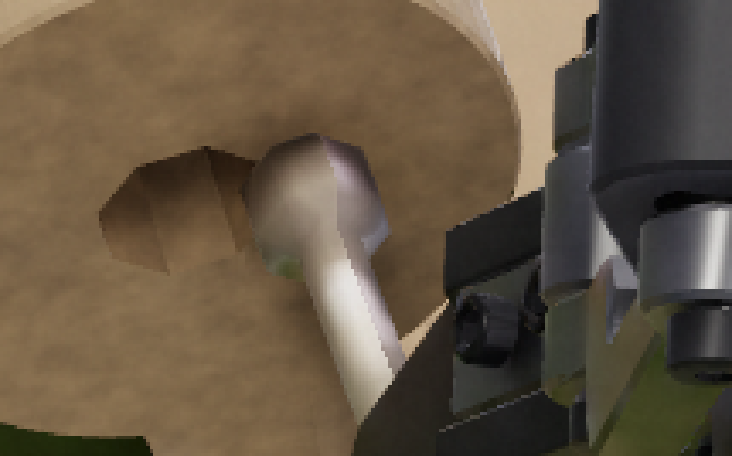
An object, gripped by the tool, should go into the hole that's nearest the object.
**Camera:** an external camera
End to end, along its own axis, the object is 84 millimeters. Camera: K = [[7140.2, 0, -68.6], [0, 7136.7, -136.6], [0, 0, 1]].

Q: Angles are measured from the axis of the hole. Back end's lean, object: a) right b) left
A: a
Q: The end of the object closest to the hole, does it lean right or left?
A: It leans left.
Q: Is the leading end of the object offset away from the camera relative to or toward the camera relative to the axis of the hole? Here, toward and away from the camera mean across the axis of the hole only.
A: Toward
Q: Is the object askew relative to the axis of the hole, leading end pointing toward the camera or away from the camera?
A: Away
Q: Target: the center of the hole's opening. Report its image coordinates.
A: (187, 211)
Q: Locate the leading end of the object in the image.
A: (301, 174)
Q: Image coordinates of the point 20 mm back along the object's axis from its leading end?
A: (365, 347)
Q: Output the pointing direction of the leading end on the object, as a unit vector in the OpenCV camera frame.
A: [-0.21, -0.64, 0.74]
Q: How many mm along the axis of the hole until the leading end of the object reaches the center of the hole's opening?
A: 1 mm
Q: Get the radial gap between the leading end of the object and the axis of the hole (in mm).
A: 10 mm
